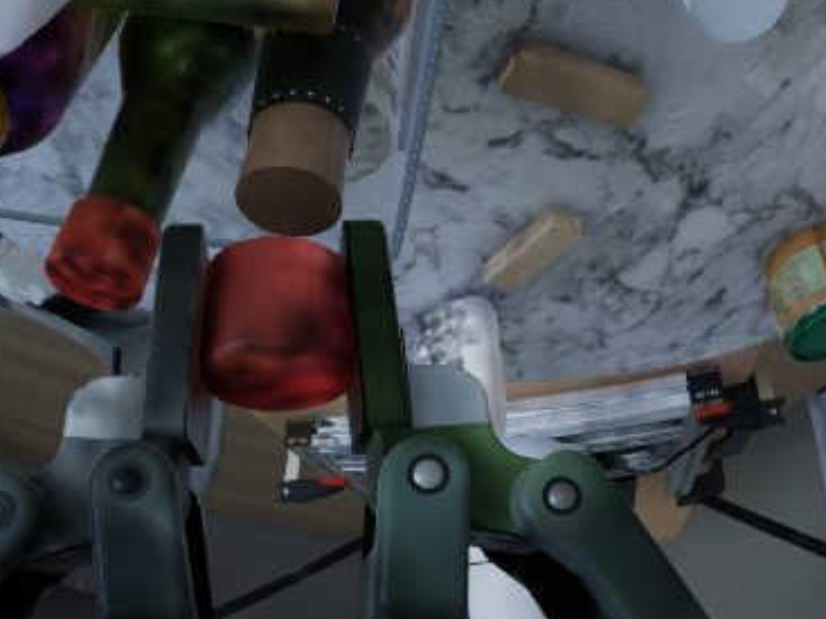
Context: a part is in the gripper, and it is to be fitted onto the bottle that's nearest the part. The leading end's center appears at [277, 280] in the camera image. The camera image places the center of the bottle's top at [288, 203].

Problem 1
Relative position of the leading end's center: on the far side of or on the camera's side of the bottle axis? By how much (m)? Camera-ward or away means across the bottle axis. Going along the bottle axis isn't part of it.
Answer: 0.0001 m to the far side

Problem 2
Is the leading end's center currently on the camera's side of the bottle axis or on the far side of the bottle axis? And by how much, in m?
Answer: 0.0001 m to the far side

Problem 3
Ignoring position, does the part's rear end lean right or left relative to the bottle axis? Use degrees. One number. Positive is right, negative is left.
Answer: 9

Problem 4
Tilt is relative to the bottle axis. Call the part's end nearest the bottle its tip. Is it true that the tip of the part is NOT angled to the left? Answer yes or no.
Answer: no

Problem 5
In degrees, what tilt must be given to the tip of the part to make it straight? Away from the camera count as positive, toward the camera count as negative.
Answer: -3°

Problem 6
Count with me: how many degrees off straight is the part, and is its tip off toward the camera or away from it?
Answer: 3 degrees, away from the camera.

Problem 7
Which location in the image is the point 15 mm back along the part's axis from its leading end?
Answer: [277, 355]

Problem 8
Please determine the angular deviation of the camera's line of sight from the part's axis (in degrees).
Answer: 55

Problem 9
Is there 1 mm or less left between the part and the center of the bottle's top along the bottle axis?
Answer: no

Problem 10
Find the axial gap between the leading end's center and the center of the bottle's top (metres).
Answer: 0.0176

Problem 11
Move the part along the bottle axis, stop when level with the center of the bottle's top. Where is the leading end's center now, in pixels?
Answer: [291, 204]

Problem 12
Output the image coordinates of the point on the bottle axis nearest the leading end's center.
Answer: [273, 279]

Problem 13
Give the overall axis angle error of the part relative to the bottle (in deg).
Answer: 9
